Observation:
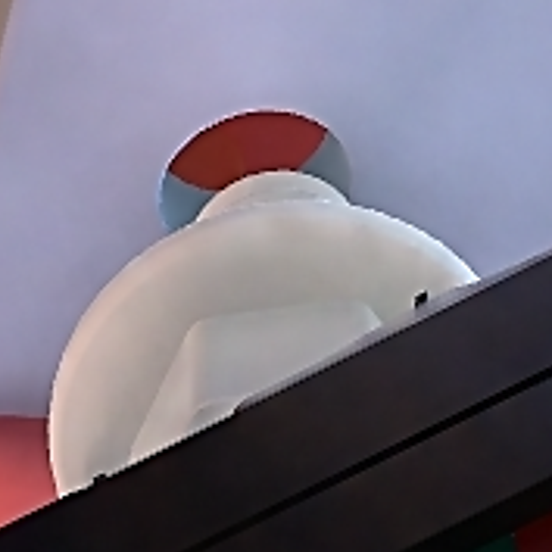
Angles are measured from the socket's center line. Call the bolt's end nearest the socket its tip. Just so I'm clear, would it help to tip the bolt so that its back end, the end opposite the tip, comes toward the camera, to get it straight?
No
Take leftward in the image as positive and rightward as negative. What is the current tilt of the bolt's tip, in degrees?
-3.8°
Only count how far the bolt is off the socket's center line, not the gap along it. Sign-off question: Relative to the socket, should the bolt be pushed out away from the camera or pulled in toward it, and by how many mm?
In toward the camera, 3.7 mm
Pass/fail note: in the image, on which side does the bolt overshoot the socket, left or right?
Right
